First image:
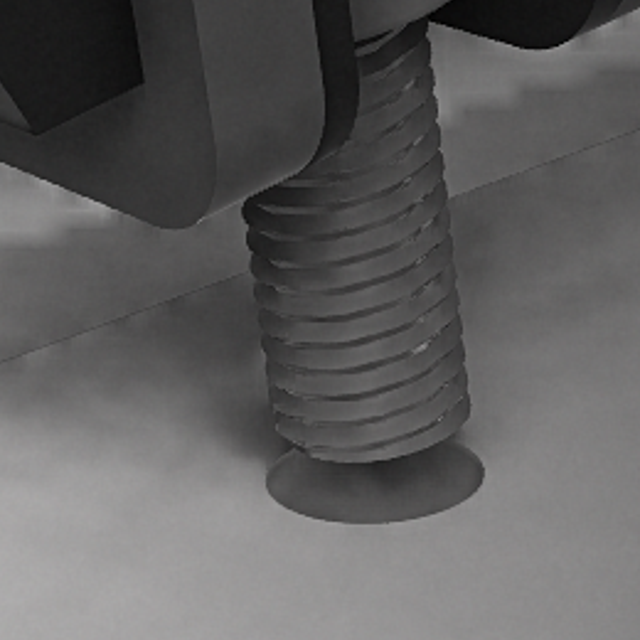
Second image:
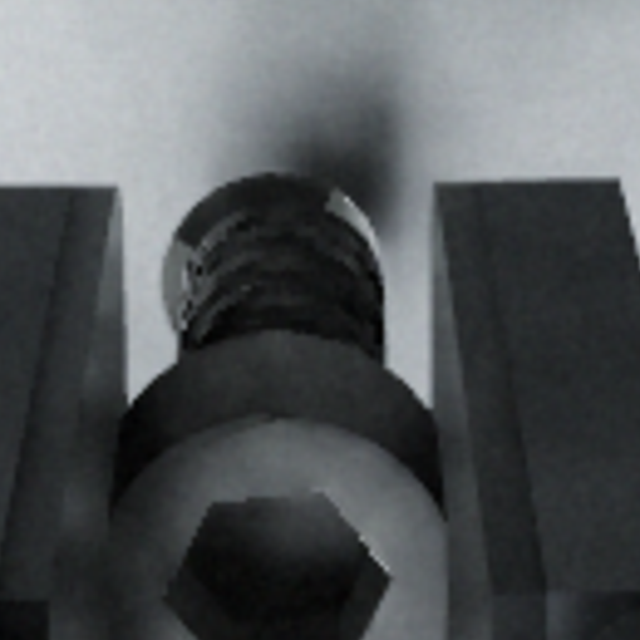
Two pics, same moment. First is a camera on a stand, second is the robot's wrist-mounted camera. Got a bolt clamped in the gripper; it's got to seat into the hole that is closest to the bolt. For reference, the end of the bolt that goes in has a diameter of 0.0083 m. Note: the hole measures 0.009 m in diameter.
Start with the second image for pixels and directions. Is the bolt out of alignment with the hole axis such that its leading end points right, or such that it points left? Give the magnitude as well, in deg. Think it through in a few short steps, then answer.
Leading end at [283, 292]
20 mm back along its center line: [278, 491]
If it were straight, that would be at [343, 501]
The difference has a component of 60.1 px left
At about 27.47 px/mm, that's 60.1 / 27.47 = 2.2 mm
Its tail end leans asin(2.2 / 20) = 6° that way, so its leading end points right
Answer: 6° right
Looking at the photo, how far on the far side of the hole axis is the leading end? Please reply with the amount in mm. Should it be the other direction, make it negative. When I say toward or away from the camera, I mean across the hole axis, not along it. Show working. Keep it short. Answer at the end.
The second image: leading end at [283, 292], hole at [272, 278]
The first image: leading end at [371, 417], hole at [373, 473]
Let g be the gap along the axis, d the offset away from the second image's camera, and s the offset to the right in the second image
s ≈ 0.3 mm
In the second image it looks 0.7 mm out along the axis: 0.39 g + 0.92 d = 0.7
In the first image it looks 2.5 mm out along the axis: 0.89 g - 0.27 d + 0.36 s = 2.5
Solving: g = 2.6 mm, d = -0.3 mm
Answer: -0.3
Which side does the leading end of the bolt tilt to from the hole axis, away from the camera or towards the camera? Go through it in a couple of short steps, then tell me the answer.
Leading end at [283, 292]
20 mm back along its center line: [278, 491]
If it were straight, that would be at [343, 501]
The difference has a component of 27.0 px towards the camera
At about 25.13 px/mm, that's 27.0 / 25.13 = 1.1 mm
Its tail end leans asin(1.1 / 20) = 3° that way, so its leading end points away from the camera
Answer: Away
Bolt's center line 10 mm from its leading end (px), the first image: [344, 215]
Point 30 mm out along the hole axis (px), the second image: [364, 605]
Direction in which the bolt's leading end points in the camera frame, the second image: [-0.01, -0.21, 0.98]
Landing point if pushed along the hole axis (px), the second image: [276, 268]
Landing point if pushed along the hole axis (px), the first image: [371, 469]
